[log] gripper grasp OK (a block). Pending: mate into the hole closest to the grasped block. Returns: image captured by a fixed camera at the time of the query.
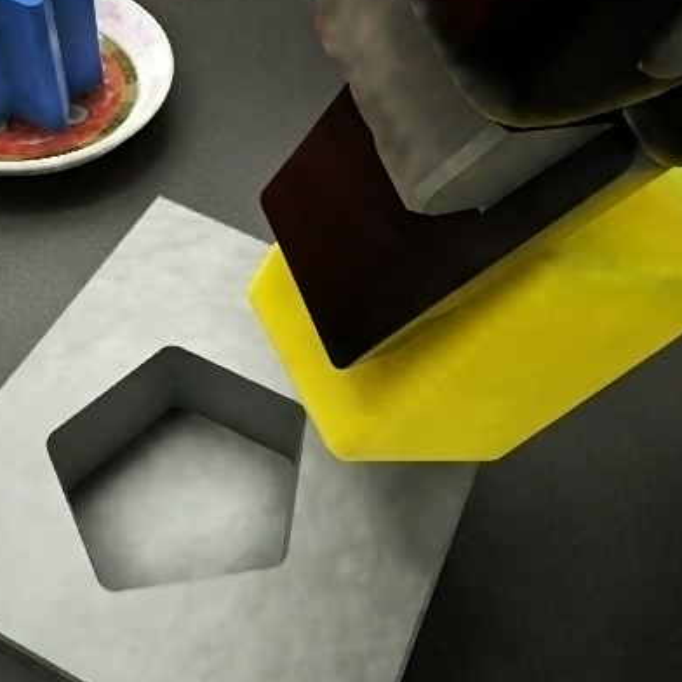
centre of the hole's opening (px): (183, 462)
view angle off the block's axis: 46°
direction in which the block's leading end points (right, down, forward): [-0.38, 0.53, 0.75]
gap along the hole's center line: 29 mm
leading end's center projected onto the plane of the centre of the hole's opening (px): (353, 434)
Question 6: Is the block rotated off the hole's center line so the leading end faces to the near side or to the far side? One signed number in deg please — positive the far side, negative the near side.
-5
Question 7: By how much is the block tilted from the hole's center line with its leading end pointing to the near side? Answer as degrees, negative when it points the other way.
5
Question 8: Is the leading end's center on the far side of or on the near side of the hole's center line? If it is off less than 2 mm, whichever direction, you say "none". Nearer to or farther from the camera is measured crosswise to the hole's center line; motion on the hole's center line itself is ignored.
far side
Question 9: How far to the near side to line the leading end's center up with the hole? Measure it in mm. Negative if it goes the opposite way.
10
